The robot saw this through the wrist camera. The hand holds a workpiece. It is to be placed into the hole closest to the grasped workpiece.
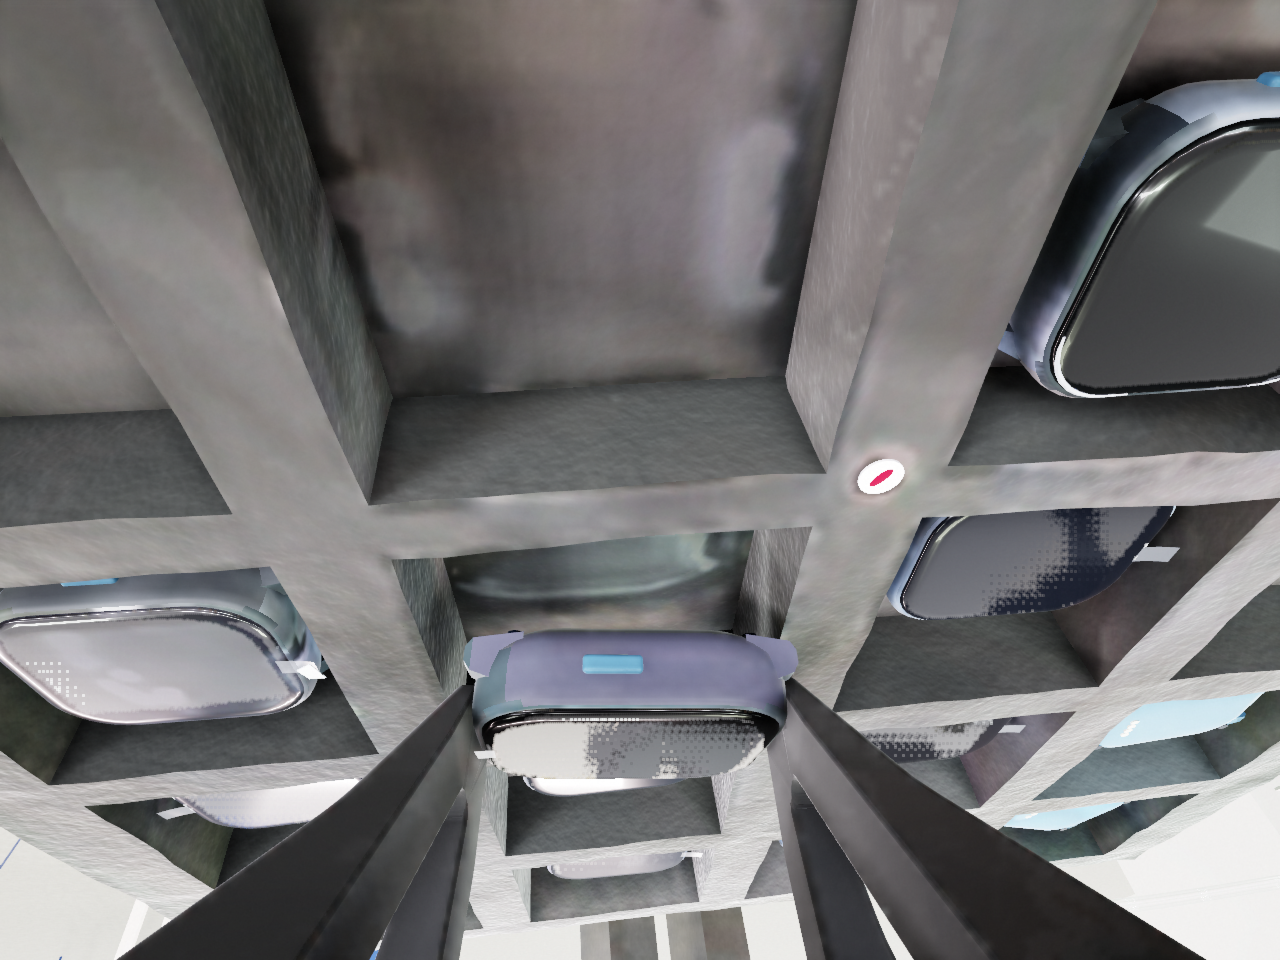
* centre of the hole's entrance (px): x=609, y=653
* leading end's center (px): x=626, y=661
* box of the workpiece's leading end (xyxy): [499, 618, 766, 695]
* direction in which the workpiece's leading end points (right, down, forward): [-0.03, -0.81, 0.59]
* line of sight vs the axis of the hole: 59.2 deg
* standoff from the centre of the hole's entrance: 2.7 mm
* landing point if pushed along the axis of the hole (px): x=625, y=647
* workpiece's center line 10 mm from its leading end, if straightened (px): x=632, y=720
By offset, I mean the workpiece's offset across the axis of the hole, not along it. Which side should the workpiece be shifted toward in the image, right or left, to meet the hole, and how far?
Left, 2.8 mm
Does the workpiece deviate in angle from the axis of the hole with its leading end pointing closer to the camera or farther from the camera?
closer
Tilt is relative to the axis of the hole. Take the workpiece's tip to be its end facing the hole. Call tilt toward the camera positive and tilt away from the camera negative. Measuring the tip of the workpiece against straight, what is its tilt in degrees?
+8.6°
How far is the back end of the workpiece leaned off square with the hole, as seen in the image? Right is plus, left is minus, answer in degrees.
-4.5°
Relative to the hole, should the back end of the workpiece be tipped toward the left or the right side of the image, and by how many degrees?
Toward the right side, 4.5 degrees
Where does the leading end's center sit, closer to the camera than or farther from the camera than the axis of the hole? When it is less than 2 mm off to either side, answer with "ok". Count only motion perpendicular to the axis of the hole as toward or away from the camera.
ok
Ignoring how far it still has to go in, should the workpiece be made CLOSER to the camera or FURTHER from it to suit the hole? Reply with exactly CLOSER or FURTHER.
FURTHER
